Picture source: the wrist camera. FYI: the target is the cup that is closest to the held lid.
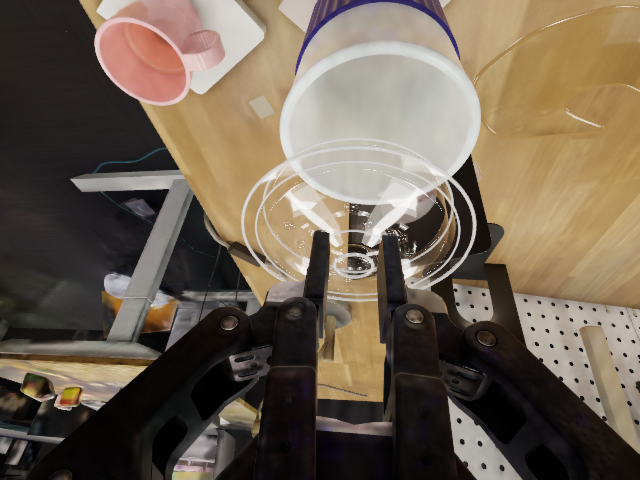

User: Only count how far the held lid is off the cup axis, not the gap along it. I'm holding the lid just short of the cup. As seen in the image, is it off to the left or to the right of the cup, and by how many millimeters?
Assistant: To the left, 9.3 mm
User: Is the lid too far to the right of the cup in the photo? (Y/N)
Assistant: N
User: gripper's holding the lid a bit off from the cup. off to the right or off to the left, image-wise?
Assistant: to the left
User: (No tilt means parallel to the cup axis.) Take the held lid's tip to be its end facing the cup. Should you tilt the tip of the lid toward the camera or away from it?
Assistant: toward
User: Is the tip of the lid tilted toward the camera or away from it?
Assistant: away
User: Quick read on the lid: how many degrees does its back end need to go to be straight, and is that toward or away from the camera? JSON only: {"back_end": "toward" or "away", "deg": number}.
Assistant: {"back_end": "away", "deg": 5}
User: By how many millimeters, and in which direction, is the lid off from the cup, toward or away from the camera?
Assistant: 13.2 mm away from the camera
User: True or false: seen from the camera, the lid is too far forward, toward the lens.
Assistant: False
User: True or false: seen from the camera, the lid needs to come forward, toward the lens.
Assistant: True
